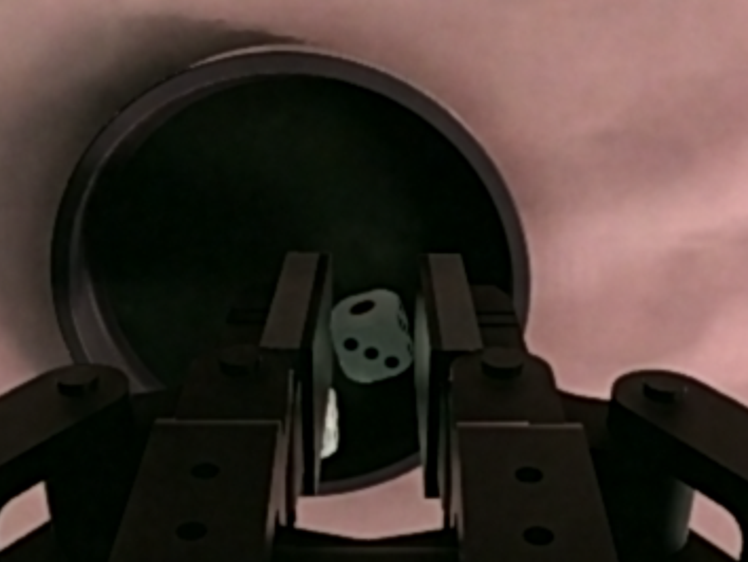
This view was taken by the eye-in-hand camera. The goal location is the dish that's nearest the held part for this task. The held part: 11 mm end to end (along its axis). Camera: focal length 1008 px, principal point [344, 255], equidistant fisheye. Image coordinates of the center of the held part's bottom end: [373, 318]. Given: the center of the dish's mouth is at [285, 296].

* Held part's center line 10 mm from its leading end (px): [371, 351]
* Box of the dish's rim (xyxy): [67, 74, 511, 482]
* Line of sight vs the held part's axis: 30°
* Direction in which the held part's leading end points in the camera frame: [0.05, -0.44, 0.90]
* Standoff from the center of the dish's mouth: 6 mm
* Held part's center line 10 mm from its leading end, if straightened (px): [372, 346]
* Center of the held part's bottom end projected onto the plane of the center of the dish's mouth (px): [374, 304]
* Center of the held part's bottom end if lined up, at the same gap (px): [281, 310]

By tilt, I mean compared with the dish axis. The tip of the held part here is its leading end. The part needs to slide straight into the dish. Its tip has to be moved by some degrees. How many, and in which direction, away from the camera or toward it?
5 degrees, away from the camera.

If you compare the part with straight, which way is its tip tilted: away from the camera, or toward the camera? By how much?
Toward the camera, 5 degrees

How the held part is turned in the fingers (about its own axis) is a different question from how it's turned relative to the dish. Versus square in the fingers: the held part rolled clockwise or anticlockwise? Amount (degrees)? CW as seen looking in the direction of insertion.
18° anticlockwise

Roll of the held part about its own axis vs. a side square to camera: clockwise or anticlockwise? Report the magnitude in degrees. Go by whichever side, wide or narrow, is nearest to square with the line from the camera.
20° anticlockwise
